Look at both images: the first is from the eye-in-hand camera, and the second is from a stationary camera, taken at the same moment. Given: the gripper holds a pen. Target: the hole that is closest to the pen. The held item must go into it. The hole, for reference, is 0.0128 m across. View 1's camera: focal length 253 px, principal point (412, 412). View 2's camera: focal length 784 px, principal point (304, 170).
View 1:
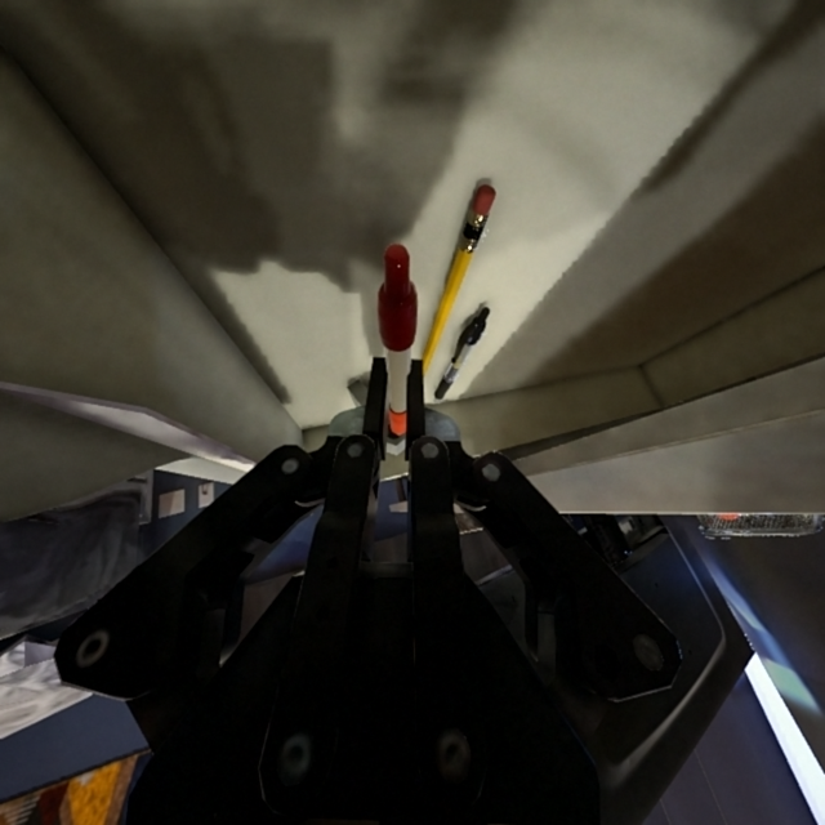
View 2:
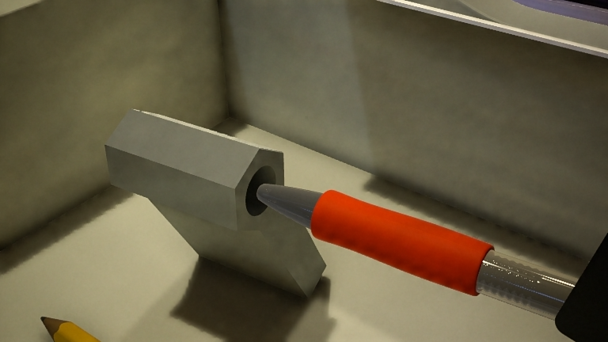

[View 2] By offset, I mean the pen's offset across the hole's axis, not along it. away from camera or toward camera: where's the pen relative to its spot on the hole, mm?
toward camera, 5 mm
